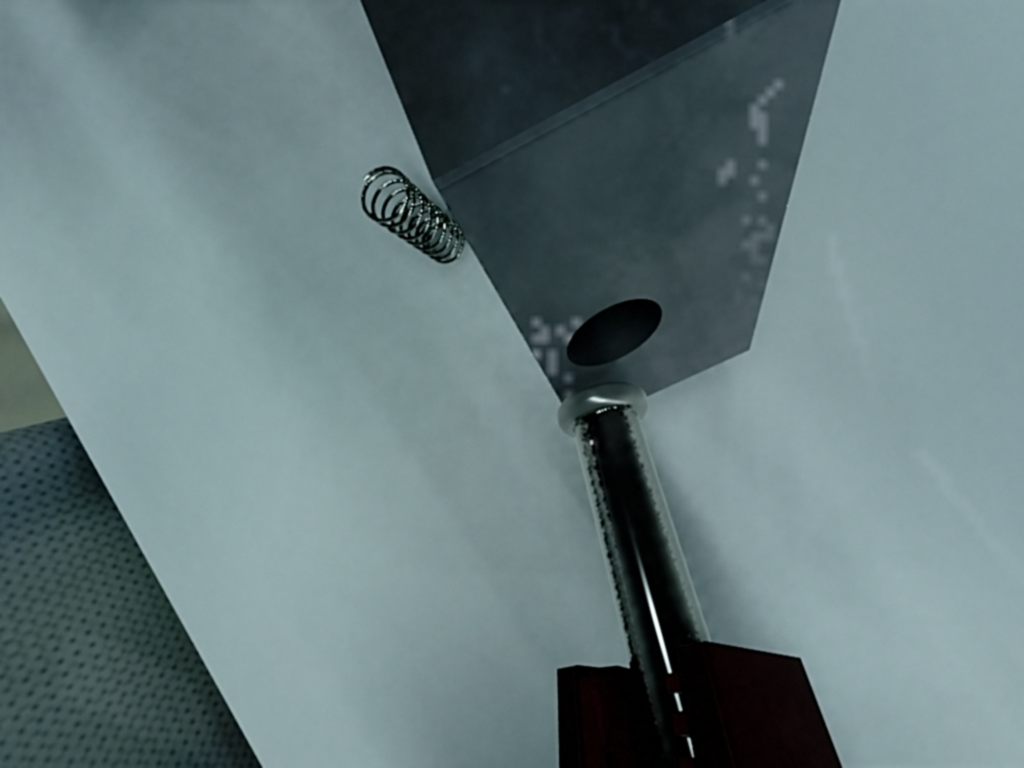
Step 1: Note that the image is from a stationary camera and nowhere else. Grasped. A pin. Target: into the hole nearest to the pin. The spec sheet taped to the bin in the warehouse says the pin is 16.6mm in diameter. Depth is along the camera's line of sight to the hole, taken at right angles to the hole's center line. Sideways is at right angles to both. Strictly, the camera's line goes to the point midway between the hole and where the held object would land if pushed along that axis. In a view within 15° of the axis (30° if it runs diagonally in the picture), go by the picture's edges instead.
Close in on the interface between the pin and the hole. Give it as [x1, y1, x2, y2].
[370, 228, 910, 768]
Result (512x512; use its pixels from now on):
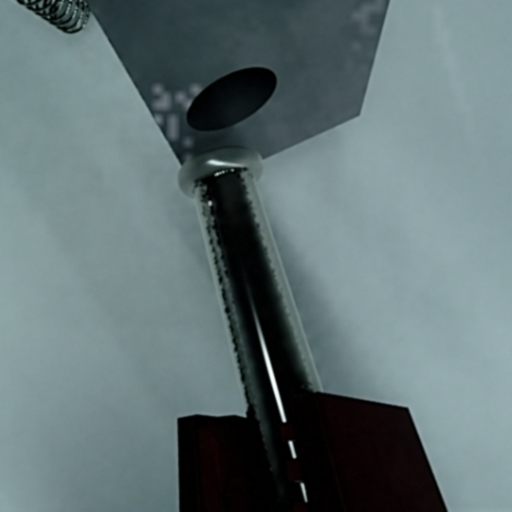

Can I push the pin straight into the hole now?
Not yet. Tilt the pin's tail end 9° to the right and 4° away from the viewer, pivoting on its leading end. Shift the pin 7.9 mm to the right and 7.3 mm toward the viewer. Then slide it straight in.
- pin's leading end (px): (217, 166)
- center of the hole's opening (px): (231, 101)
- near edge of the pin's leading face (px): (206, 148)
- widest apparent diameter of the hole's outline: 99 px
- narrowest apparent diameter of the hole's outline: 48 px
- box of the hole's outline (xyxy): [186, 67, 276, 131]
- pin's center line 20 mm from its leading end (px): (246, 267)
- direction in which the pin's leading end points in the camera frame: [-0.15, -0.84, 0.51]
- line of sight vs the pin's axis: 64°
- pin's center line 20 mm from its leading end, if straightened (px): (265, 262)
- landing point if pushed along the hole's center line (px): (202, 136)
